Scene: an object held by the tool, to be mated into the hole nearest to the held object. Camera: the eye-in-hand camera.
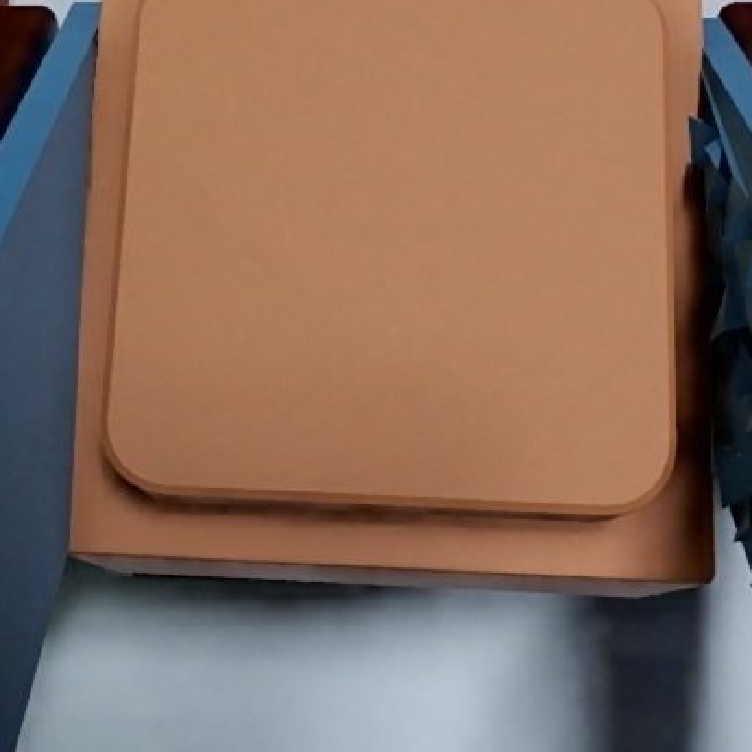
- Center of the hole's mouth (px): (388, 314)
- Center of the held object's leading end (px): (385, 319)
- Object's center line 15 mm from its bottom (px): (389, 263)
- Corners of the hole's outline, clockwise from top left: (144, 67), (644, 80), (666, 596), (103, 575)
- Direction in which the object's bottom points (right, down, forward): [0.04, 0.29, 0.96]
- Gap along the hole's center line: 6.6 mm
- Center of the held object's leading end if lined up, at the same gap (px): (391, 285)
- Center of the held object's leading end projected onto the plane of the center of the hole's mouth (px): (382, 347)

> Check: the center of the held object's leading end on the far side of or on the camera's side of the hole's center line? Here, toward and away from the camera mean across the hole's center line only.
Camera's side

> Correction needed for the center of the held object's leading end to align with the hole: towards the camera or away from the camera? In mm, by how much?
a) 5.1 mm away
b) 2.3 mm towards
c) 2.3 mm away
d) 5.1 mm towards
c

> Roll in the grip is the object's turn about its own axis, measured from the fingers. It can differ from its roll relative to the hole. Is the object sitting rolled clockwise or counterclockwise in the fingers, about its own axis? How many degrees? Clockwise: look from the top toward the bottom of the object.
2° clockwise

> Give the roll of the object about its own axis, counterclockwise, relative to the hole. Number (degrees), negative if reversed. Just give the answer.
-1

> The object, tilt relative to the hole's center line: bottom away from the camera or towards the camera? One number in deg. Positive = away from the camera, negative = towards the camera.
5
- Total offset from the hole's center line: 2.3 mm
